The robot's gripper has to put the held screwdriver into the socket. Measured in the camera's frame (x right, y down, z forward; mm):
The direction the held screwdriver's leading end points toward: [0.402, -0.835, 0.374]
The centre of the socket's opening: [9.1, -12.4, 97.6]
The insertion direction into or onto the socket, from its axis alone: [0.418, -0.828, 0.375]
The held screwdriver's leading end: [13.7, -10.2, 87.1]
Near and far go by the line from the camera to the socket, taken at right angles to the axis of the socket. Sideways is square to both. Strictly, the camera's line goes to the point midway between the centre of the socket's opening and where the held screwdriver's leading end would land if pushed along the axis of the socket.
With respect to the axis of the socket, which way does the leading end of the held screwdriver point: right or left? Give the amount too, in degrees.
1° left
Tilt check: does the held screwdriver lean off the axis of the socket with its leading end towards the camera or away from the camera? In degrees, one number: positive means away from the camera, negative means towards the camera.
0
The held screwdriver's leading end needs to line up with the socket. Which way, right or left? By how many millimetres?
5.7 mm left
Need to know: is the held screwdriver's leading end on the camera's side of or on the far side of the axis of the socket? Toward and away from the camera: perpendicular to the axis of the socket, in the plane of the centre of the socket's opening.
Camera's side
